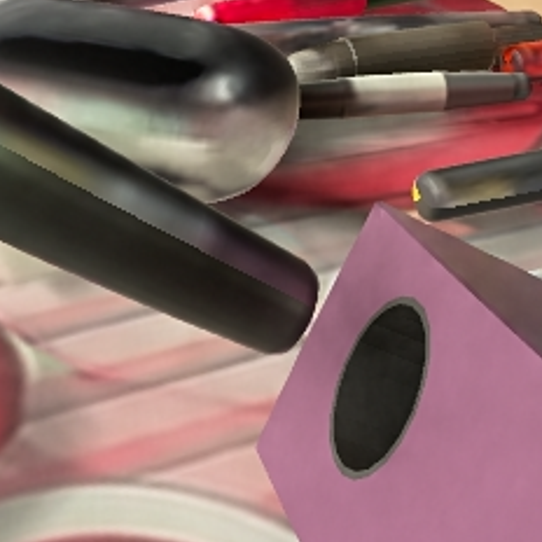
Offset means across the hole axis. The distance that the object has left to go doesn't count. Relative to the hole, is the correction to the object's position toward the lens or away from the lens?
Away from the lens
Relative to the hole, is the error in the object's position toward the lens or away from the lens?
Toward the lens
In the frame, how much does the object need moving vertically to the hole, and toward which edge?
2.8 mm, toward the bottom edge
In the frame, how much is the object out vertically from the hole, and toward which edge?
2.8 mm, toward the top edge
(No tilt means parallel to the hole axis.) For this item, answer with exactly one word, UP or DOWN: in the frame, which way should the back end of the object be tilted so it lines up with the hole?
DOWN
